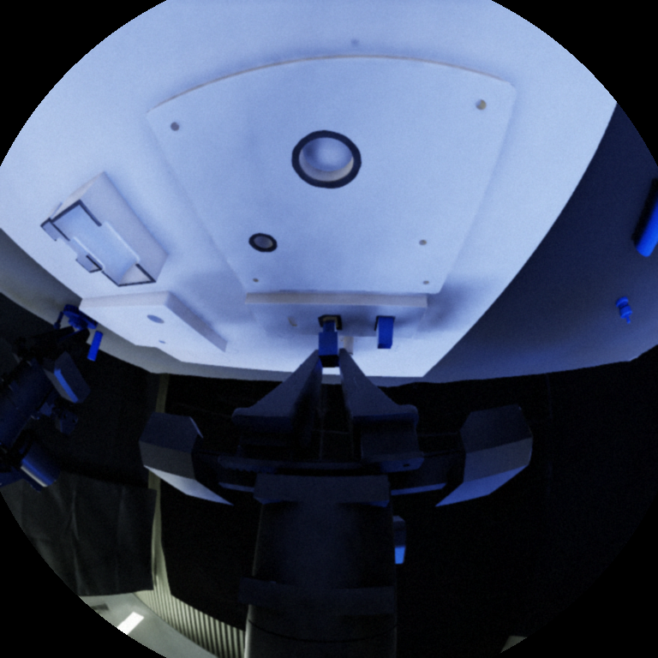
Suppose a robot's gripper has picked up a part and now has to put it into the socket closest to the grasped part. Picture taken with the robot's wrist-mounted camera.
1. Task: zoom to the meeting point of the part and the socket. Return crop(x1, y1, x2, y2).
crop(280, 270, 380, 370)
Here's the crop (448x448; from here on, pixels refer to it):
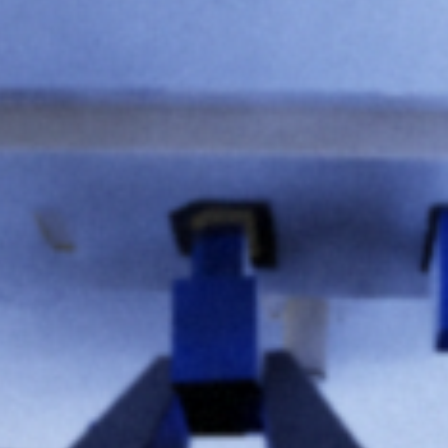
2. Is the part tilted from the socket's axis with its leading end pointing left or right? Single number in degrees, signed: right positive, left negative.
-4
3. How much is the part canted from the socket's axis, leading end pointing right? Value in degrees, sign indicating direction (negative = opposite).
-4
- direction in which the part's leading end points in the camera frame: [0.00, -0.86, 0.51]
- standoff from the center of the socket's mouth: 2.0 mm
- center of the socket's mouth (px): (226, 235)
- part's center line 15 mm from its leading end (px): (222, 338)
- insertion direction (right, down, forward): [0.08, -0.91, 0.41]
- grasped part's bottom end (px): (222, 252)
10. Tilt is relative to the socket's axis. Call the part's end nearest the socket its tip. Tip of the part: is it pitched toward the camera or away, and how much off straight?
Away, 7°
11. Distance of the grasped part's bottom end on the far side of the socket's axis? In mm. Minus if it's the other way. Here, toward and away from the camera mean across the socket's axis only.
1.9
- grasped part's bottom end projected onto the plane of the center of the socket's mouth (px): (223, 240)
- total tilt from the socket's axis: 8°
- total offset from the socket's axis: 2.0 mm
